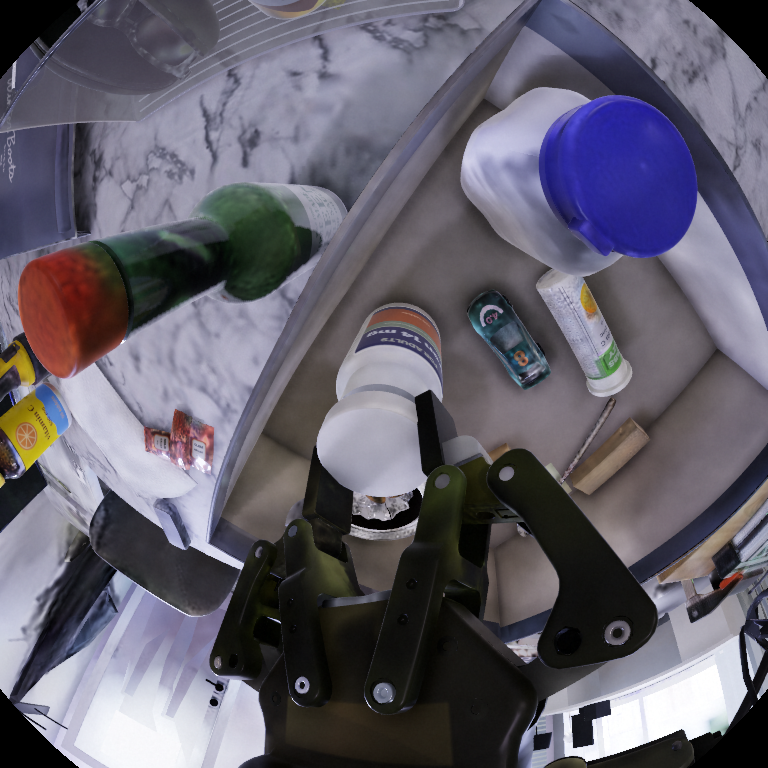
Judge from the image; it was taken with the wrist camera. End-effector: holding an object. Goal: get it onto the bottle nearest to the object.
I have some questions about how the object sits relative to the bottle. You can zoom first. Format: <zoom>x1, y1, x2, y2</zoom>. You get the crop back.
<zoom>250, 330, 450, 530</zoom>
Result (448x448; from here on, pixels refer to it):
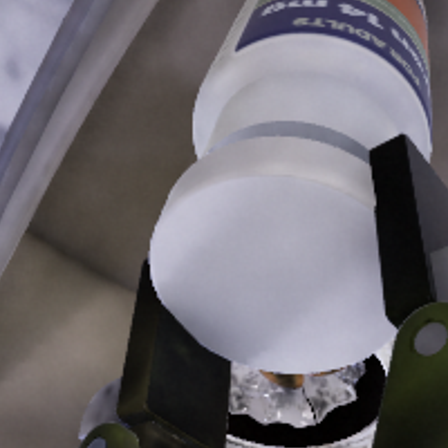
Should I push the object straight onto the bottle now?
No. Move the object 1.7 mm to the near side. Then guide it straight on.
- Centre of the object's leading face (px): (287, 246)
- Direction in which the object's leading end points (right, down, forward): [0.11, -0.49, 0.86]
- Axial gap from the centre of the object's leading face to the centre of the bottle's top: 7.3 mm
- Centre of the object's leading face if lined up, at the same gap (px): (289, 239)
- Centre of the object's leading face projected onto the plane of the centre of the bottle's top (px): (293, 222)
